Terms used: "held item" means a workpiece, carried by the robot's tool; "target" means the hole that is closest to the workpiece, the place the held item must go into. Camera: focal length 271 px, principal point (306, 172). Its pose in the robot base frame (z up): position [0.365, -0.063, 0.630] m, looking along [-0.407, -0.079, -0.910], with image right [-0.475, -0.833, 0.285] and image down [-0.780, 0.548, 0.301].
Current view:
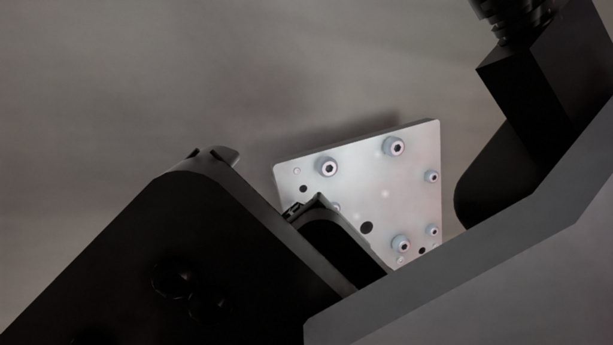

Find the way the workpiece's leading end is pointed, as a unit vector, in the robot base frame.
[-0.20, -0.01, -0.98]
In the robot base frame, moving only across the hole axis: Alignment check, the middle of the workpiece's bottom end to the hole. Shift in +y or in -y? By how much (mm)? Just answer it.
-y, 9.3 mm
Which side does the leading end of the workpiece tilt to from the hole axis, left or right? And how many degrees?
Can't tell exactly from this view: probably between 34.0° left and 51.0° right. A closer look or another angle would help.
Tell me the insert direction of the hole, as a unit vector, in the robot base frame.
[0.00, 0.00, -1.00]
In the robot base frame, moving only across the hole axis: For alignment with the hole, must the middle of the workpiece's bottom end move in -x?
No
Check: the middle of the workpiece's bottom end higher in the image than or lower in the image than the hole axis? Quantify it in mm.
Lower, 8.6 mm
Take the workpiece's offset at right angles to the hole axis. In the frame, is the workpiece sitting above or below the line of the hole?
Below
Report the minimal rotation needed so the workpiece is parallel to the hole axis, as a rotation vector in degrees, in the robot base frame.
[1, -11, 0]
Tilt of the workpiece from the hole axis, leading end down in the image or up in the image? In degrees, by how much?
Hard to tell from this view: probably between 17.0° up and 68.0° down. I'd look again from closer, or from another side.
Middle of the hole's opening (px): (303, 188)
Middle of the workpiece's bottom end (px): (294, 203)
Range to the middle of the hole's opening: 16.4 cm
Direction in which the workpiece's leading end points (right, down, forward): [-0.18, -0.15, 0.97]
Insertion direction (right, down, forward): [-0.28, -0.30, 0.91]
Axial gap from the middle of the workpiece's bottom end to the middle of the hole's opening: 1.3 mm
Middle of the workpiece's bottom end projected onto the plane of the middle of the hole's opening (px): (294, 202)
